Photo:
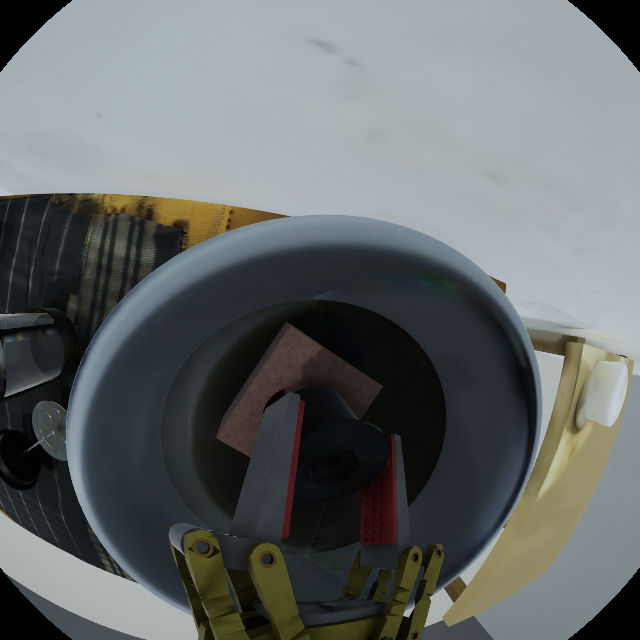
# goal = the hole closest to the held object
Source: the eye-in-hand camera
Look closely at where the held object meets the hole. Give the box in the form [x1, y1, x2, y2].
[230, 330, 410, 510]
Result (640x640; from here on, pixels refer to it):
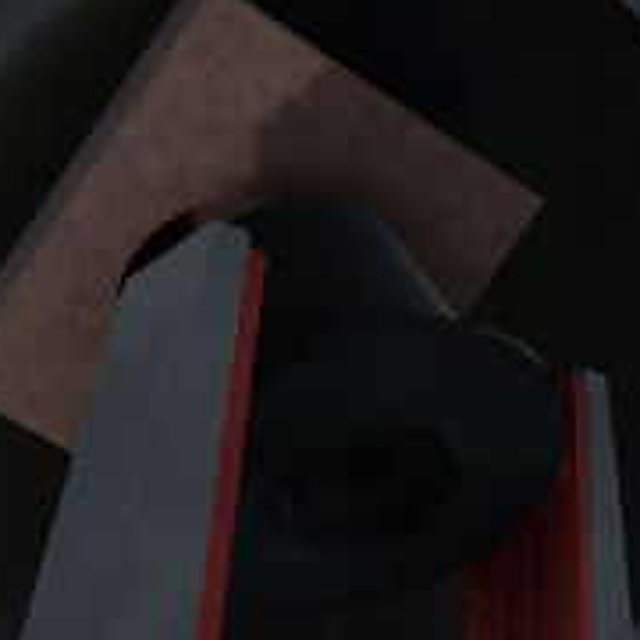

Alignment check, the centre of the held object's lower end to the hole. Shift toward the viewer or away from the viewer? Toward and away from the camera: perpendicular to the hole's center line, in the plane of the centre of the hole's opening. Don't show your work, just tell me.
away

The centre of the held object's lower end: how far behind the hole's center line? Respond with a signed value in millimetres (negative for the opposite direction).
-3.9

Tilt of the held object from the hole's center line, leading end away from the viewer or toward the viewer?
toward

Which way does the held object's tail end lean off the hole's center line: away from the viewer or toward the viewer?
away

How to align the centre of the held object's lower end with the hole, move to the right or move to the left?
left

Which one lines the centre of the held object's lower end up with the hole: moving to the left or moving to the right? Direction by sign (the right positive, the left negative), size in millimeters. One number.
-9.9
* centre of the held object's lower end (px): [295, 291]
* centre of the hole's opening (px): [241, 317]
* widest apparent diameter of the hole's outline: 252 px
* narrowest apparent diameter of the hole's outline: 226 px
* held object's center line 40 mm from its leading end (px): [364, 465]
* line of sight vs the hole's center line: 24 deg
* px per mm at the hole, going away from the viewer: 5.3
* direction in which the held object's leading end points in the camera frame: [-0.24, -0.30, 0.92]
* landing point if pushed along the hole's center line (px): [287, 276]
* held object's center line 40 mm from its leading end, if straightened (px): [352, 404]
